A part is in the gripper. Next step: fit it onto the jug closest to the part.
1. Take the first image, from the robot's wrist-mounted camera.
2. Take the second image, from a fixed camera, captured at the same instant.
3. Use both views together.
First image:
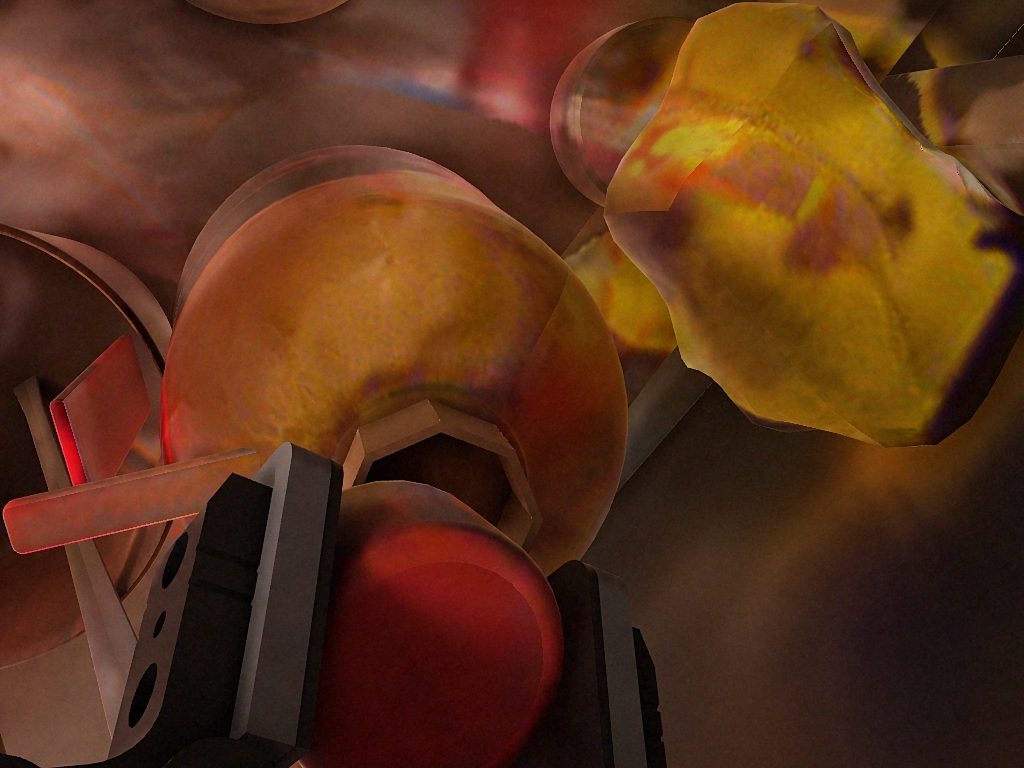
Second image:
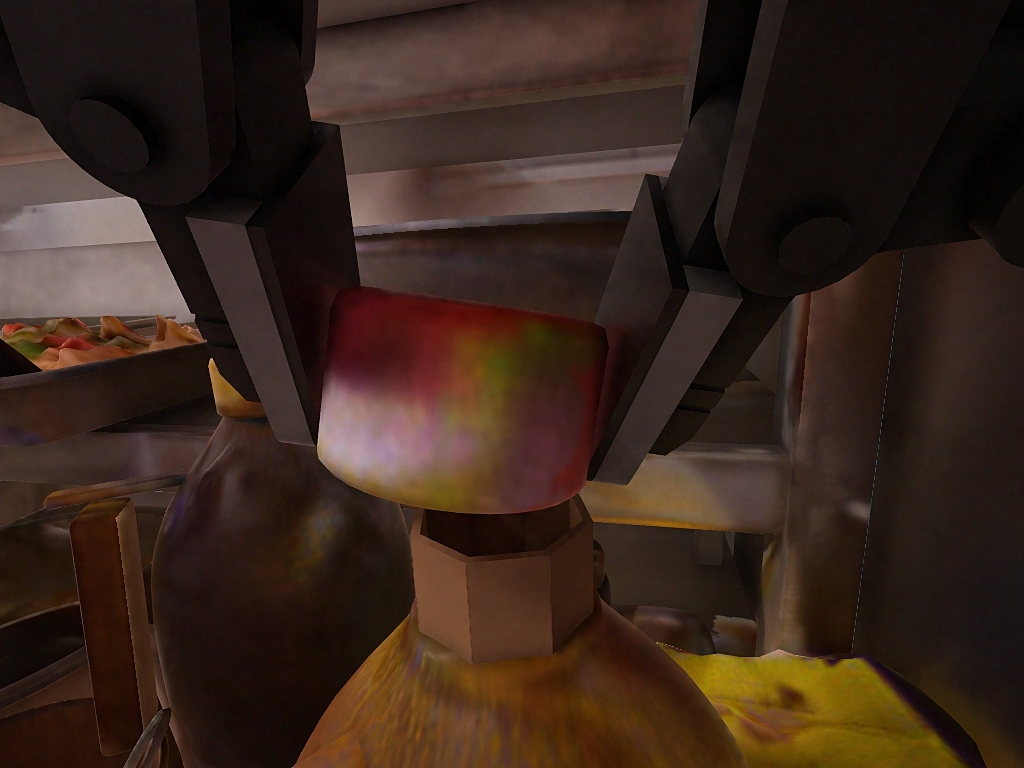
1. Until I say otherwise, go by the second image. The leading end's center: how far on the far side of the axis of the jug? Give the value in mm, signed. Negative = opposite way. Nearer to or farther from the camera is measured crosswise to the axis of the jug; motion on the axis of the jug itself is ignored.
-10
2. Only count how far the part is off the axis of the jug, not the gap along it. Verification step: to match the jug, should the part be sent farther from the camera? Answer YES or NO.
YES
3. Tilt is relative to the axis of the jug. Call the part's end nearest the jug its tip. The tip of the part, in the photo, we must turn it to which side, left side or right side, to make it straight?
right
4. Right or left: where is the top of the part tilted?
right
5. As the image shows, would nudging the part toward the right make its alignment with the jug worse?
No
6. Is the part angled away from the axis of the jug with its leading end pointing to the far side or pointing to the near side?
near side
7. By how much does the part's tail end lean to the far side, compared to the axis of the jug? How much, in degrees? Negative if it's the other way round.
+4.5
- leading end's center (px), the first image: [379, 608]
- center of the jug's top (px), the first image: [440, 524]
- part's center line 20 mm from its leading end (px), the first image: [429, 670]
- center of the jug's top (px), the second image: [500, 510]
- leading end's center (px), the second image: [454, 464]
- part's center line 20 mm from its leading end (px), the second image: [475, 319]
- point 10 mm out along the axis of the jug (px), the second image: [497, 453]
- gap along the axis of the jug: 13 mm
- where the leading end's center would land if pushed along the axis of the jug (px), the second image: [461, 548]
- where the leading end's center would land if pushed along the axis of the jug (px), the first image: [372, 574]
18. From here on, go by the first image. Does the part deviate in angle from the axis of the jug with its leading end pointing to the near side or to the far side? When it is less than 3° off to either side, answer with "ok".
near side
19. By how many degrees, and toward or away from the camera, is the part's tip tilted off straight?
4.0 degrees, toward the camera.
